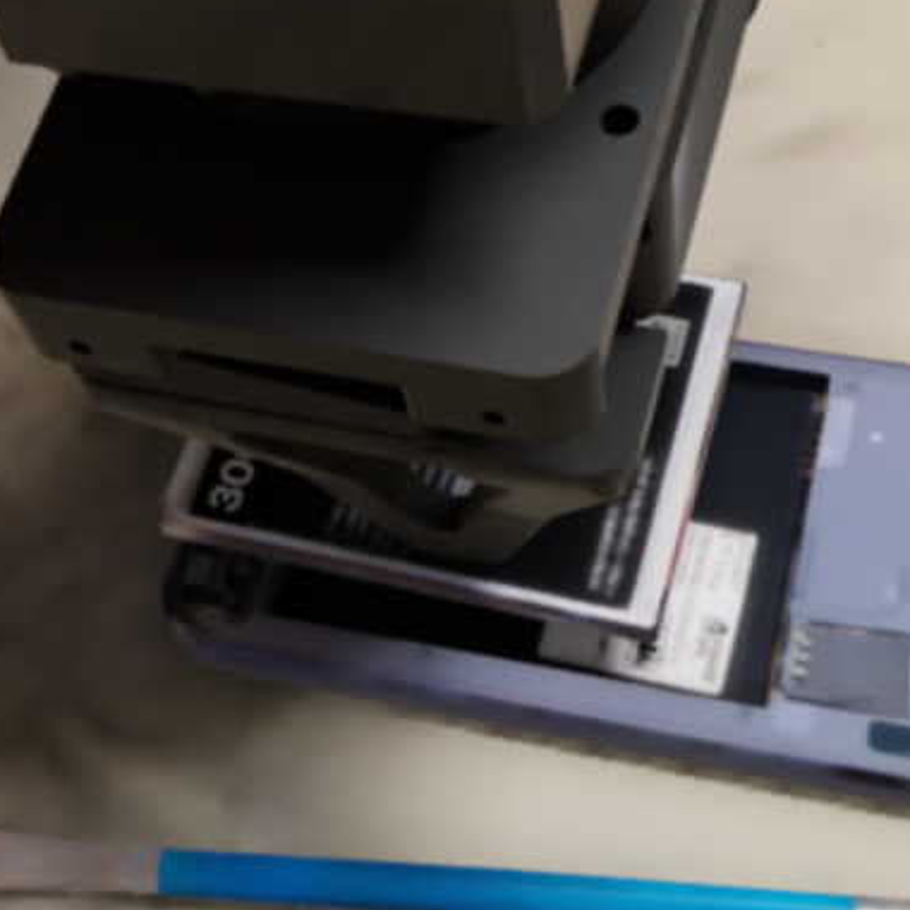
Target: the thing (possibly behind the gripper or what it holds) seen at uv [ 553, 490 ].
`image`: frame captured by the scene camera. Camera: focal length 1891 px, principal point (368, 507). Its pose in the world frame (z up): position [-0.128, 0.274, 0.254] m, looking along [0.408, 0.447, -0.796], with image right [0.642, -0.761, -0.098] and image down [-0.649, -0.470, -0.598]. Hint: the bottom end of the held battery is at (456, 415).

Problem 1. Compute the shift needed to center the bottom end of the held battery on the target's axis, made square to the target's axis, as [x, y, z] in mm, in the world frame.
[4.1, -15.7, 0.0]
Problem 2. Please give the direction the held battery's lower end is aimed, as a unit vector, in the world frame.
[0.14, 0.07, -0.99]
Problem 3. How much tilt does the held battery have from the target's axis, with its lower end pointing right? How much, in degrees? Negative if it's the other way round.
+2.2
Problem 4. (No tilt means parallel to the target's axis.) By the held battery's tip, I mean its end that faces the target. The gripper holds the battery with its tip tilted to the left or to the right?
The tip is tilted to the right.
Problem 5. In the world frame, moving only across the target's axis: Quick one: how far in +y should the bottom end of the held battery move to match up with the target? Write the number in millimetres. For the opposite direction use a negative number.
-15.7
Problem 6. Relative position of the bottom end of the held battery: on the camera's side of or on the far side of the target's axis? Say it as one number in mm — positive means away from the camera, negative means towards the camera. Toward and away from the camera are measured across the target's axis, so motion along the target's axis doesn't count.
+7.1
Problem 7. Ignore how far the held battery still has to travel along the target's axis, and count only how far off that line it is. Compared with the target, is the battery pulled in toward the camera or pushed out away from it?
Pushed out
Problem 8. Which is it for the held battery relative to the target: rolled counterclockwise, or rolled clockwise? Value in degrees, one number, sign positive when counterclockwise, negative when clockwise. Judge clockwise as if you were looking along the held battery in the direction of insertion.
-2.2
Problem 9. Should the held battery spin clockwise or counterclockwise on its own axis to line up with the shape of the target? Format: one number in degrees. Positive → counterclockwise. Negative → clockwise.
+2.2
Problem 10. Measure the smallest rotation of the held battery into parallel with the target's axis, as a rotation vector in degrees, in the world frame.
[-4, 8, 0]
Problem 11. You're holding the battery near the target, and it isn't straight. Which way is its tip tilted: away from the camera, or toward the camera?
away
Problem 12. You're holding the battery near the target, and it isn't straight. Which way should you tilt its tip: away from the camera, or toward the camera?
toward
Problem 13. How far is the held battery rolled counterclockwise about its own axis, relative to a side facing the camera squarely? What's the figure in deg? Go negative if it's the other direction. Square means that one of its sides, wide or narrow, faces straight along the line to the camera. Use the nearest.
-25.0
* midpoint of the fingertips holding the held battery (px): (499, 416)
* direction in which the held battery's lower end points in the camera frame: [0.13, 0.46, 0.88]
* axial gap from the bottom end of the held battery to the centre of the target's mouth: 11.9 mm
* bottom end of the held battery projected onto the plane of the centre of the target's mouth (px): (461, 461)
